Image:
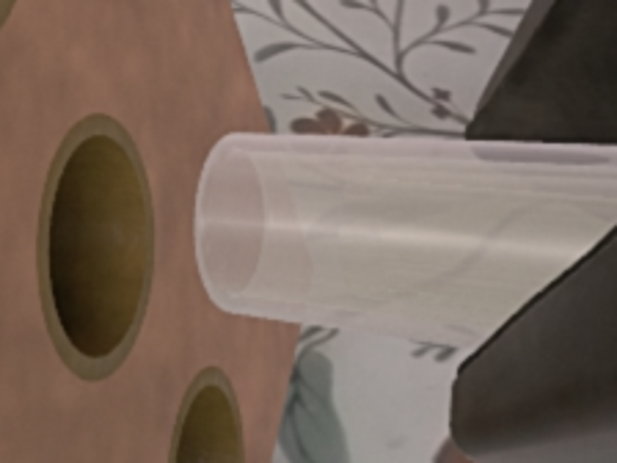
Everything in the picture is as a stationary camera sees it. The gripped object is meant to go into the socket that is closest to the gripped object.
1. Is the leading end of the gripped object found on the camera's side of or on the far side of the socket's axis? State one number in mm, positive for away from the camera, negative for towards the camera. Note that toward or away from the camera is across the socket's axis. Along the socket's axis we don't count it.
8
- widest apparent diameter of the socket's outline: 222 px
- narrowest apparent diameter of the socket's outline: 98 px
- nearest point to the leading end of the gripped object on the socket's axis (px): (200, 249)

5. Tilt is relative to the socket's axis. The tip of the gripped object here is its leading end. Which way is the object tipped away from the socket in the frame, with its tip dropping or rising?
rising

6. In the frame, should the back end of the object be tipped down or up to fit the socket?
up
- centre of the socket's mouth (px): (102, 243)
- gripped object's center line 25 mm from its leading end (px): (569, 250)
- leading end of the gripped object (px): (233, 221)

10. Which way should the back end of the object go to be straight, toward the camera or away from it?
Away from the camera, by 6°.

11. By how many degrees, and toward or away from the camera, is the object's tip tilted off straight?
6 degrees, away from the camera.
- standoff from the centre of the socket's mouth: 9 mm
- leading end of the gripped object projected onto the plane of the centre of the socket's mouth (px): (141, 217)
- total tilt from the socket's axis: 6°
